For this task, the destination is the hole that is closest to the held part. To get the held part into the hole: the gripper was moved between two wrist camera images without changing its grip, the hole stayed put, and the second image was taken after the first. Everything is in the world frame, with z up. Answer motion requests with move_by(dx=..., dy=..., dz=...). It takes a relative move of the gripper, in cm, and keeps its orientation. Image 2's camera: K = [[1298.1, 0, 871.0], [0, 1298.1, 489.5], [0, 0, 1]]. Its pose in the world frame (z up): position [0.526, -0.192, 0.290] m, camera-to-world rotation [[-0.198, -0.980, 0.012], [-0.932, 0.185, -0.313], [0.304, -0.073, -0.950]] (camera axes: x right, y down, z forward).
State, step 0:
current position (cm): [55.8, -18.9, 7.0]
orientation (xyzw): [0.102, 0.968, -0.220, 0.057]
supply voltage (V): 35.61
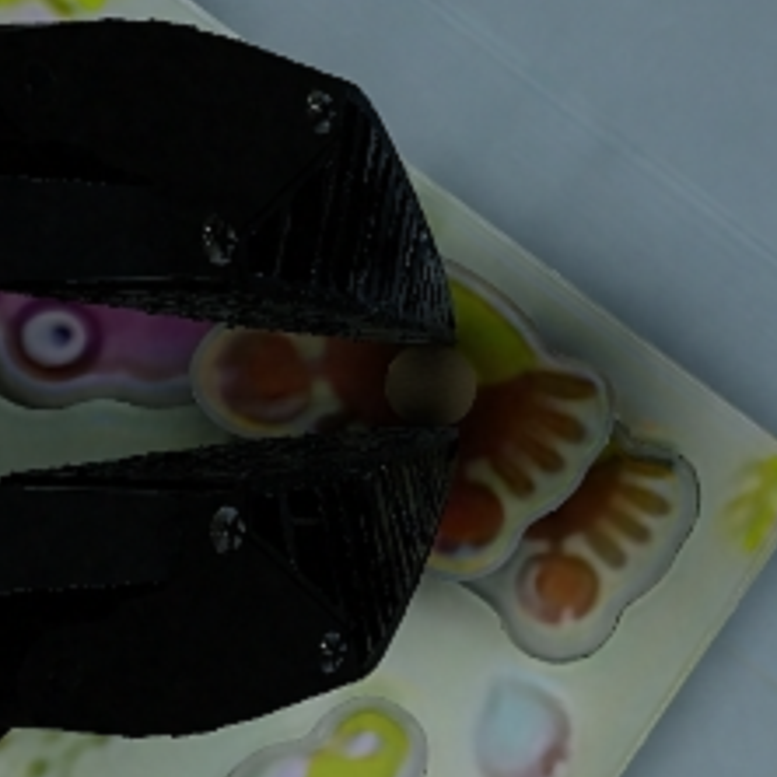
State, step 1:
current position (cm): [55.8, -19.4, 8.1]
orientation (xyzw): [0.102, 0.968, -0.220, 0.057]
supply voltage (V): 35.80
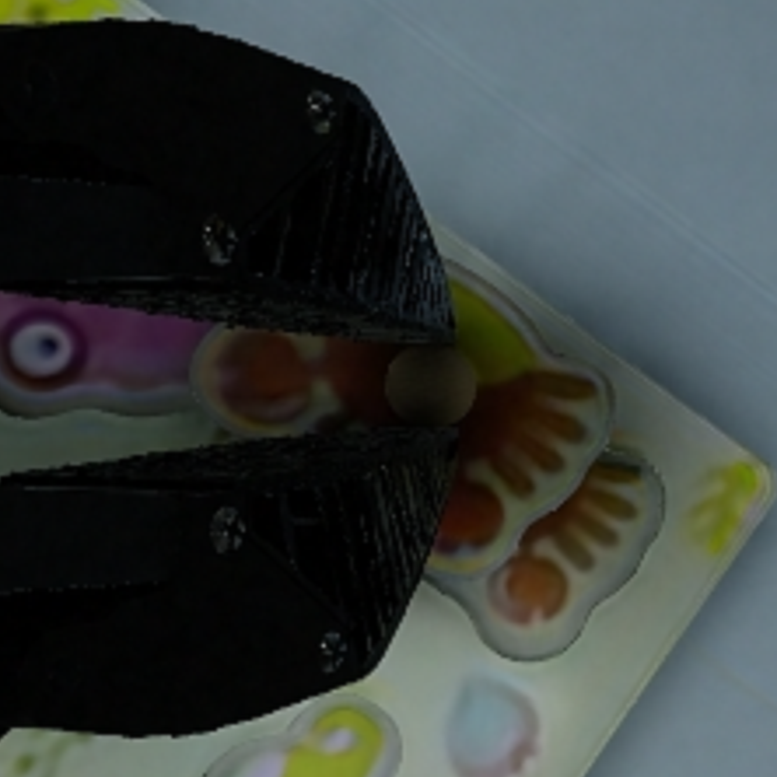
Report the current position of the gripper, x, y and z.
[55.8, -19.4, 8.1]

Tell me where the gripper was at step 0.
[55.8, -18.9, 7.0]
